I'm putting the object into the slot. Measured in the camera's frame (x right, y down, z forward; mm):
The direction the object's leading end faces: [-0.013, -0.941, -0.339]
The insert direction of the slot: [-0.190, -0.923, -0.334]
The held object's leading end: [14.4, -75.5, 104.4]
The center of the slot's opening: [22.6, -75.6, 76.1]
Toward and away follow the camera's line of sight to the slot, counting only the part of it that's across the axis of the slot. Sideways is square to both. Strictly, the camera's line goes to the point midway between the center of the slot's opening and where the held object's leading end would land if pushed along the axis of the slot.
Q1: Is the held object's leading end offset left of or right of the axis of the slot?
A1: left
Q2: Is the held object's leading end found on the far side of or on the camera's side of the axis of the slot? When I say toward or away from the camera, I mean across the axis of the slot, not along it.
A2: far side
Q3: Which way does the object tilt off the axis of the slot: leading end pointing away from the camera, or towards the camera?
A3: away
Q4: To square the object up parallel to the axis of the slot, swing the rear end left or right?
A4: right
